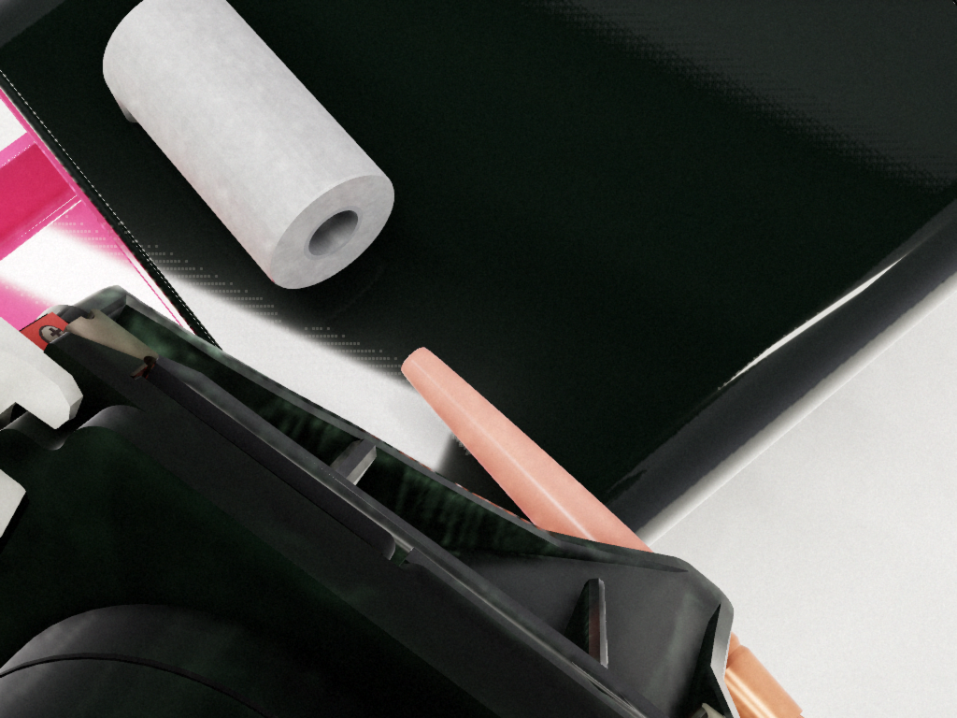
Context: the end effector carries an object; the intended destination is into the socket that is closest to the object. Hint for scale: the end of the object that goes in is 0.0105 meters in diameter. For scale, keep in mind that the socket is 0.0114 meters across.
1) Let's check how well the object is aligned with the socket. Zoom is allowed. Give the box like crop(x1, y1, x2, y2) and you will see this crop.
crop(240, 120, 650, 530)
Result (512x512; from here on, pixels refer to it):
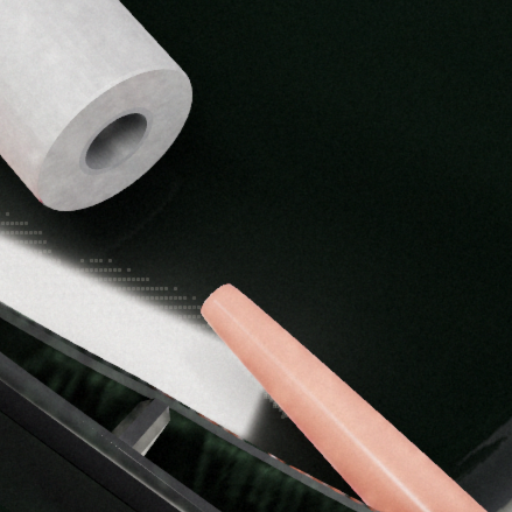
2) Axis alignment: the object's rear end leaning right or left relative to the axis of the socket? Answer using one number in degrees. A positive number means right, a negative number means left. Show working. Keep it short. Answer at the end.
Leading end at [211, 294]
30 mm back along its center line: [352, 437]
If it were straight, that would be at [340, 443]
The difference has a component of 13.0 px right
At about 7.05 px/mm, that's 13.0 / 7.05 = 1.8 mm
Its rear end leans asin(1.8 / 30) = 3° that way, so its leading end points left
Answer: 3
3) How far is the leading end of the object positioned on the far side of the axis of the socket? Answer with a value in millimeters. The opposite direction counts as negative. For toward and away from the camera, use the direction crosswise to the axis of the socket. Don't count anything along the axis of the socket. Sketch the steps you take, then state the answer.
Leading end at [211, 294], socket at [116, 141]
Gap along the axis ≈ 27.7 mm
Pushed straight in, it lands at [101, 167]
Its miss has a component of 9.2 px farther from the camera
Scale that way ≈ 3.08 px/mm
Offset = 9.2 / 3.08 = 3.0 mm
Answer: 3.0
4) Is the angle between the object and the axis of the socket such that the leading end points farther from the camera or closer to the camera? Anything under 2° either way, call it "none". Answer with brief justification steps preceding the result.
If it were straight, the object would be seen about 68° from end-on
It's seen about 72° from end-on
Its rear end leans 72 - 68 = 4° farther from the camera, so its leading end points closer to the camera
Answer: closer
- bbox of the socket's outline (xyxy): [85, 113, 146, 169]
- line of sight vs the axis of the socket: 62°
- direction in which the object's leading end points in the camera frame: [-0.68, -0.68, 0.28]
